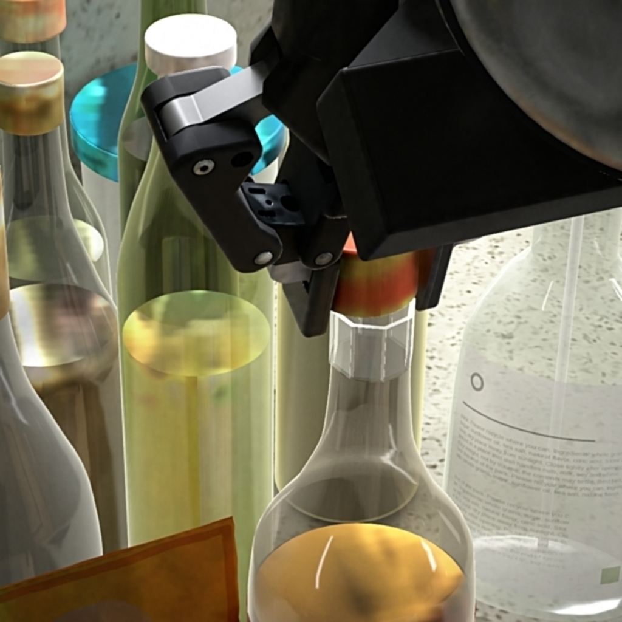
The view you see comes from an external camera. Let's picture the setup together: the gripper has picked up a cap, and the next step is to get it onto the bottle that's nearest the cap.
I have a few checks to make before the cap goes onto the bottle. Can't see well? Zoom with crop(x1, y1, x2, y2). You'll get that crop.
crop(260, 180, 460, 380)
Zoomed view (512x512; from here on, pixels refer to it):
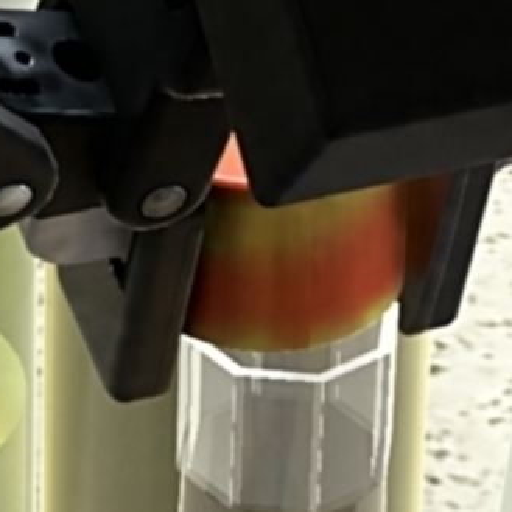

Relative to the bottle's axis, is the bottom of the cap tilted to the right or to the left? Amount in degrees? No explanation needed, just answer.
Right, 2 degrees

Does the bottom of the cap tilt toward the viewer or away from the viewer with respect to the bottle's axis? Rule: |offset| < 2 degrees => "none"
none

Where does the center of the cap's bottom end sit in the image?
[267, 280]

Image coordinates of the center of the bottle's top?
[290, 318]

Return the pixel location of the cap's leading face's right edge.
[403, 282]

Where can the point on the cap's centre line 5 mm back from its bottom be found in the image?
[268, 243]

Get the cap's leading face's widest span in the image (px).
272 px

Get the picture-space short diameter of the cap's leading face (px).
150 px

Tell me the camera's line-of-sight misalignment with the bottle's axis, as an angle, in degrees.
55 degrees

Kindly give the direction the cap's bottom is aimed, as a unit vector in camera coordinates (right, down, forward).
[0.01, 0.83, 0.56]

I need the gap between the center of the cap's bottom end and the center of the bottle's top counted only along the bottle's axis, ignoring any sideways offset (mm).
4.8 mm

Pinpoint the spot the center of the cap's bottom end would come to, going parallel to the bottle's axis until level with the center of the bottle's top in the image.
[266, 315]

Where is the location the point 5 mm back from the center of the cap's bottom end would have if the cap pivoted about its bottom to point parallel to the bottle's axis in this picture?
[269, 243]

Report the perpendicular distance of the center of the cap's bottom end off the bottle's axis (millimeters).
2.7 mm
